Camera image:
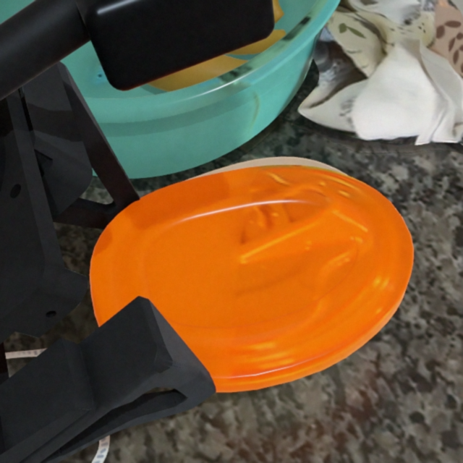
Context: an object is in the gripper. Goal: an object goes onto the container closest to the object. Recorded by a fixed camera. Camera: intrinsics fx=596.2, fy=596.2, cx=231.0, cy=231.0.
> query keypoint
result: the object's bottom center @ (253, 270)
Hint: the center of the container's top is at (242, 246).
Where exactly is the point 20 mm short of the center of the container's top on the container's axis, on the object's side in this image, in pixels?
(235, 225)
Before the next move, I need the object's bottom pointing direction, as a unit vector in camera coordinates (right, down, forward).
[0.05, 0.61, 0.79]
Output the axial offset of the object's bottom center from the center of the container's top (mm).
13.9 mm
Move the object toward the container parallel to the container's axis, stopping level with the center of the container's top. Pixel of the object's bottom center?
(257, 283)
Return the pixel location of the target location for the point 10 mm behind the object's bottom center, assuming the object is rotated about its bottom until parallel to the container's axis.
(250, 260)
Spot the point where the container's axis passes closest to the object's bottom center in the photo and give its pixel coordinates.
(237, 232)
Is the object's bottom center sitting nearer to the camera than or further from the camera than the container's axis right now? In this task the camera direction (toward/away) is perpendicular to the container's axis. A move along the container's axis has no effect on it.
nearer
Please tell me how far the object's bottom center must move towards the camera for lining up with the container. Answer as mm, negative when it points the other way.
-19.7
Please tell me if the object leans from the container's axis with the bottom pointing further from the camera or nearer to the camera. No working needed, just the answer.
nearer
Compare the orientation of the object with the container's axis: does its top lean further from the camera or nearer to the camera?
further
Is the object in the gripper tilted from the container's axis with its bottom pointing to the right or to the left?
left
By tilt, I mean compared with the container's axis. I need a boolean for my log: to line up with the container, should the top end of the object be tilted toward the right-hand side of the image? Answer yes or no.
no
